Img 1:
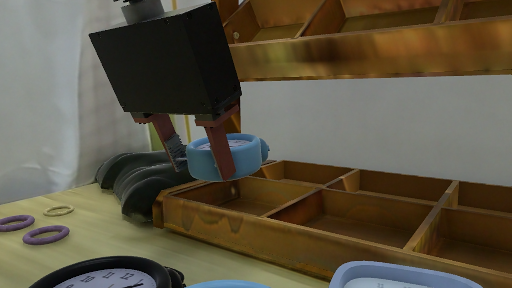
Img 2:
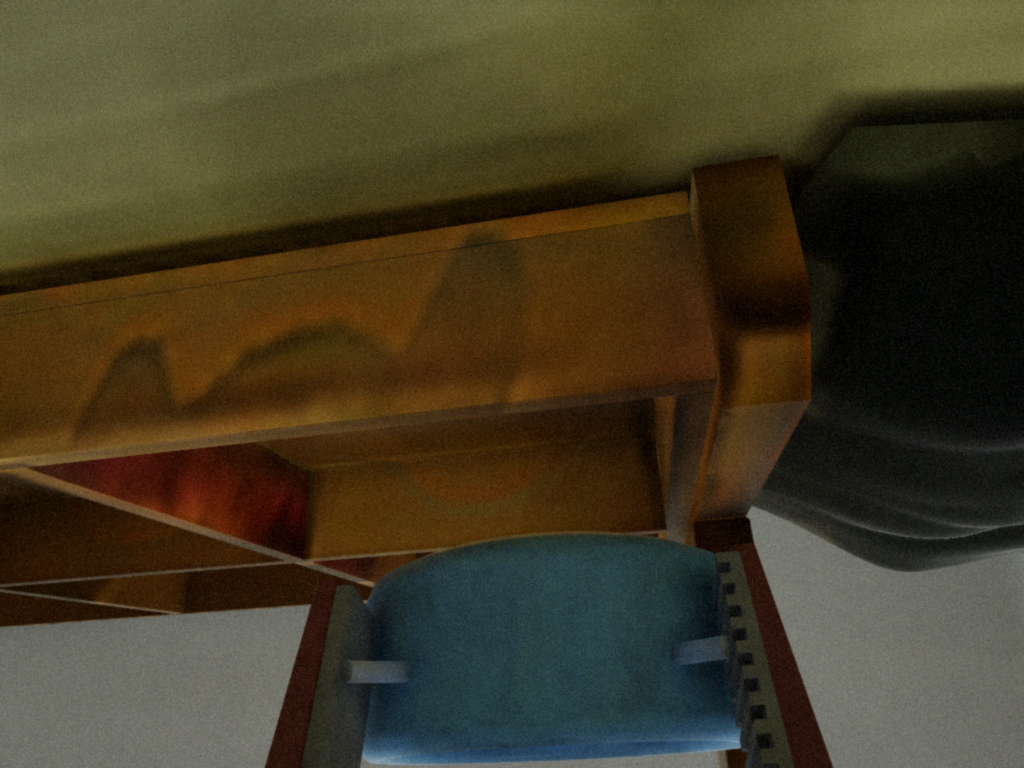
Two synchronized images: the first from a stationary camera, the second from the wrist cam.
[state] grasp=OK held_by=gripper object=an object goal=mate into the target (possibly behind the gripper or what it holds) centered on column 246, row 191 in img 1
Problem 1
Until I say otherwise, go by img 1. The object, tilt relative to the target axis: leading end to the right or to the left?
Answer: Right
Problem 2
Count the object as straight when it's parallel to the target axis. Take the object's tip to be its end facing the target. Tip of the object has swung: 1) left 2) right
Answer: 2
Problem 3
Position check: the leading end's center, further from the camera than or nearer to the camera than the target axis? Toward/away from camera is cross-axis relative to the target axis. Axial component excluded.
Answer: Further
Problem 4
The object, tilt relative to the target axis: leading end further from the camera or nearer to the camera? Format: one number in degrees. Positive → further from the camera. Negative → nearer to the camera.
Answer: 4.8
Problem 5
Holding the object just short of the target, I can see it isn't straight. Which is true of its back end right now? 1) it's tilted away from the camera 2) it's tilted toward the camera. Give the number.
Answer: 2
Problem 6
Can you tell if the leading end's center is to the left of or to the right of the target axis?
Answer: Left
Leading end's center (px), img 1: (226, 171)
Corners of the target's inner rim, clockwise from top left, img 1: (170, 195), (236, 175), (317, 187), (260, 216)
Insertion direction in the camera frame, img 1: [0.01, 0.99, 0.15]
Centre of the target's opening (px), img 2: (424, 506)
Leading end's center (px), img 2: (551, 578)
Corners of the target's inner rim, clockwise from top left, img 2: (20, 467), (678, 394), (668, 529), (303, 559)
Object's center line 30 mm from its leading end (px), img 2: (560, 715)
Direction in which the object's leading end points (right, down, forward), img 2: [-0.04, -0.87, 0.49]
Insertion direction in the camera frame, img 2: [-0.05, -0.92, 0.38]
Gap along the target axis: 19.8 mm
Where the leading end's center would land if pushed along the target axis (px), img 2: (545, 497)
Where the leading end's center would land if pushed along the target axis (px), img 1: (226, 187)
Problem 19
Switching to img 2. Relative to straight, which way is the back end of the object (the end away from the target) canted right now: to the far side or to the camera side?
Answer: Camera side
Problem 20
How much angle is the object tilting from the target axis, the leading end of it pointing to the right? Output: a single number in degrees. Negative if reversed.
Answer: 0.7
